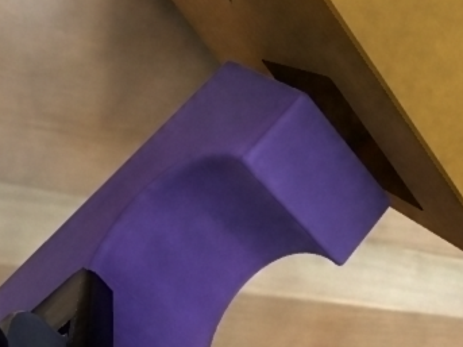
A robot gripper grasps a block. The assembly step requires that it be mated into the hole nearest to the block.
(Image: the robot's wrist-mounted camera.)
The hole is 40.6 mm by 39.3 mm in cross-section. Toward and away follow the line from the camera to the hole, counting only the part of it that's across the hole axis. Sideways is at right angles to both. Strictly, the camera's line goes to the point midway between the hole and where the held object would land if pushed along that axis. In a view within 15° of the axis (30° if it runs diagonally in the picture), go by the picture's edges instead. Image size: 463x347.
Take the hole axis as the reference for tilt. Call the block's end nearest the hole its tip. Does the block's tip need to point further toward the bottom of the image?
Yes
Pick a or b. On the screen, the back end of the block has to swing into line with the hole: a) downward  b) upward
b
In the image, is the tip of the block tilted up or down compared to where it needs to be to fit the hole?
up
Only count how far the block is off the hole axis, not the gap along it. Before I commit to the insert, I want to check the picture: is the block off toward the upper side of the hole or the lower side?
It's off toward the upper side in the picture.
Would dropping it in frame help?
Yes
